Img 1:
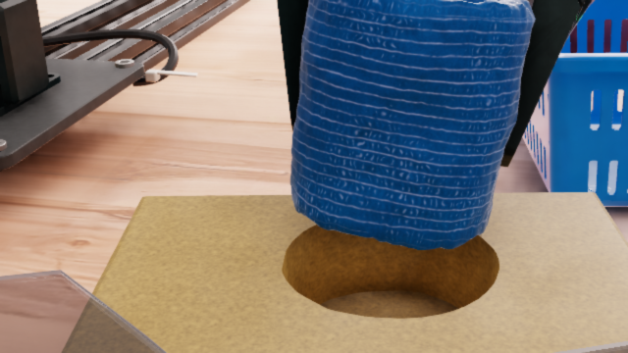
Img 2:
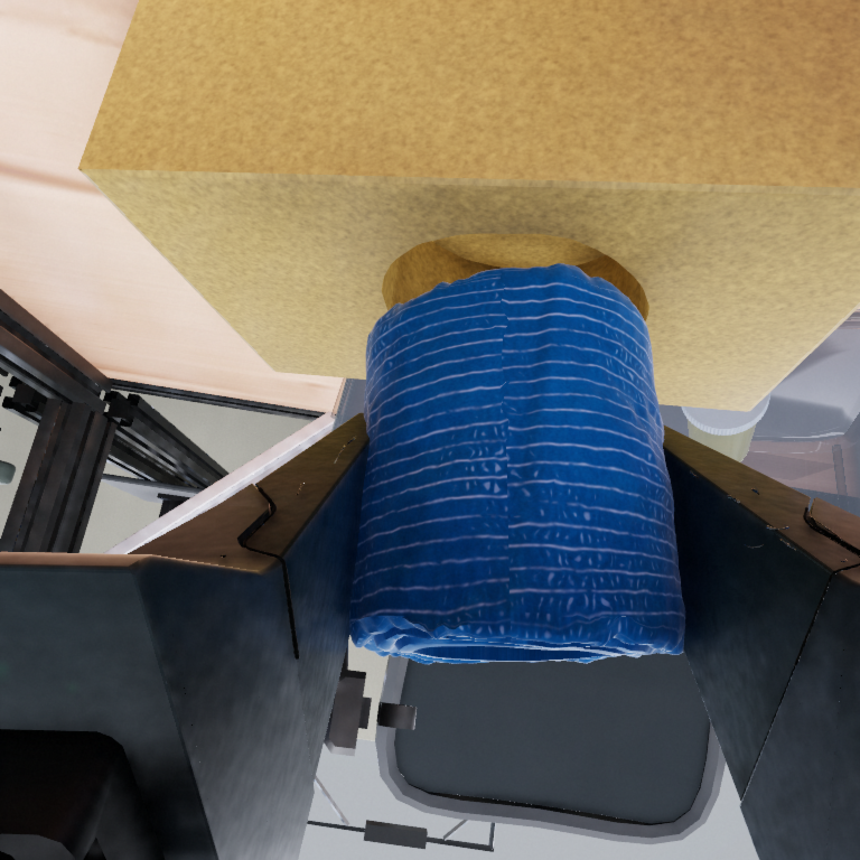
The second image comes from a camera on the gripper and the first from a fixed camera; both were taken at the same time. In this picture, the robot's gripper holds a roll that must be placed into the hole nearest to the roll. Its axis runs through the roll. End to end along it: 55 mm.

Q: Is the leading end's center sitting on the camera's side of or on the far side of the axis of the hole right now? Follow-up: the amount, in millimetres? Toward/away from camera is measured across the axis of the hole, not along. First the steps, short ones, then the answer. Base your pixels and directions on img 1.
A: Img 1: leading end at [388, 212], hole at [388, 258]
Img 2: leading end at [503, 338], hole at [509, 309]
Let g be the gap along the axis, d the offset away from img 1's camera, and s the offset to the right in img 1
s ≈ -0.3 mm
In img 1 it looks 11.0 mm out along the axis: 0.87 g + 0.5 d = 11.0
In img 2 it looks 5.3 mm out along the axis: 0.88 g - 0.47 d - 0.01 s = 5.3
Solving: g = 9.2 mm, d = 6.0 mm
So: far side, 6.0 mm
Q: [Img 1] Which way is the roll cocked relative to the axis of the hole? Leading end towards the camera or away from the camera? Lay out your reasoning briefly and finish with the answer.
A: If it were straight, the roll would be seen about 63° from end-on
It's seen about 69° from end-on
Its tail end leans 69 - 63 = 6° away from the camera, so its leading end points towards the camera
So: towards
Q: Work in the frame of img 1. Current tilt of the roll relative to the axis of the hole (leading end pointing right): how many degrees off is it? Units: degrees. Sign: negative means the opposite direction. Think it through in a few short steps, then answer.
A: Leading end at [388, 212]
50 mm back along its center line: [418, 3]
If it were straight, that would be at [390, 6]
The difference has a component of 28.6 px right
At about 4.58 px/mm, that's 28.6 / 4.58 = 6.2 mm
Its tail end leans asin(6.2 / 50) = 7° that way, so its leading end points left
So: -7
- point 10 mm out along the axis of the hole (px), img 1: [389, 220]
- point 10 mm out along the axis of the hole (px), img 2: [503, 356]
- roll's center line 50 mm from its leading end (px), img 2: [509, 624]
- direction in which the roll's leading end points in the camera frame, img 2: [0.03, -0.92, 0.39]
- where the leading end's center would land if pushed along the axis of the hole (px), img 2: [508, 293]
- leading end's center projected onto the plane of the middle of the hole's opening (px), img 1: [387, 245]
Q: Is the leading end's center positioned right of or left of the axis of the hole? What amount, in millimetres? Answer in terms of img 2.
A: left, 0.4 mm
